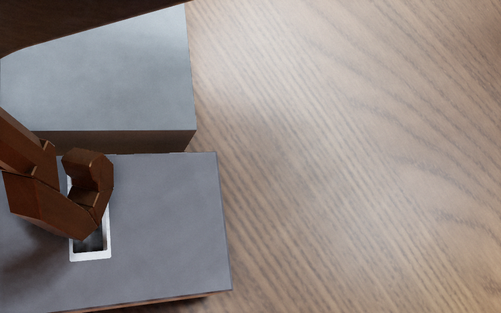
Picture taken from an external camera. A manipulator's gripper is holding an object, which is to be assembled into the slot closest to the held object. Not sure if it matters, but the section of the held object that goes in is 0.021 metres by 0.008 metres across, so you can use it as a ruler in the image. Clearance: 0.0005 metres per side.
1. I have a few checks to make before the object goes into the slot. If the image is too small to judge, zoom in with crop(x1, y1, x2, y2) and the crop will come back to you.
crop(0, 13, 300, 313)
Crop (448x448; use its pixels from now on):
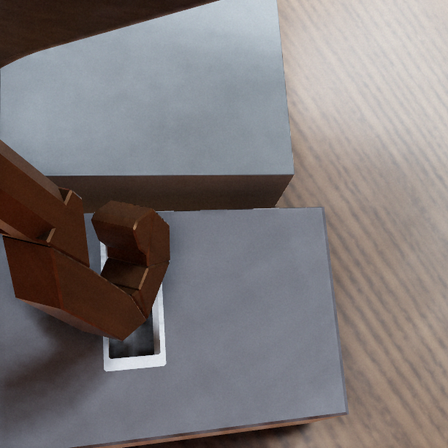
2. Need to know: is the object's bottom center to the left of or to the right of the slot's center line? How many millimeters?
Right, 0.9 mm
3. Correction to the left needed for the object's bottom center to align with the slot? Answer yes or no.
Yes
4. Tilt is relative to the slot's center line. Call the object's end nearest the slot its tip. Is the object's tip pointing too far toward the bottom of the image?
Yes
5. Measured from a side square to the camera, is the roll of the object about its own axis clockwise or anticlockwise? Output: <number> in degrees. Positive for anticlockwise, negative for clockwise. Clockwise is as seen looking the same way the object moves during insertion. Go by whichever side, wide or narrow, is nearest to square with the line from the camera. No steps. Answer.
19
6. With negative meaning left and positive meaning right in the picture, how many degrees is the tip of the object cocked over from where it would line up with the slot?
26°
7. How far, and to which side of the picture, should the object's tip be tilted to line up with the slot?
26° to the left
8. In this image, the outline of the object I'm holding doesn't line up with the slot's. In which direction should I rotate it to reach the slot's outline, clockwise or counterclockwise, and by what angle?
Counterclockwise, 24°.
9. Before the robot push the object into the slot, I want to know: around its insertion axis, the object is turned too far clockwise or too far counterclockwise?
Too far clockwise
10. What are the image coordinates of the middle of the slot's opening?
(132, 297)
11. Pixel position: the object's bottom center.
(139, 285)
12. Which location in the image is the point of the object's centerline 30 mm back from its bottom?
(46, 218)
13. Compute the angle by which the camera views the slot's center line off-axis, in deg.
12°
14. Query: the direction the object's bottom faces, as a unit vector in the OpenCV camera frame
[0.13, 0.39, 0.91]
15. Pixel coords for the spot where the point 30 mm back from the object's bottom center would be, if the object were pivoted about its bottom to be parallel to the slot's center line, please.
(145, 237)
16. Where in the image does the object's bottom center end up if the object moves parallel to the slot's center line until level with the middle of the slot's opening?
(137, 297)
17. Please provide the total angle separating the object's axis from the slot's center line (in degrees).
26°
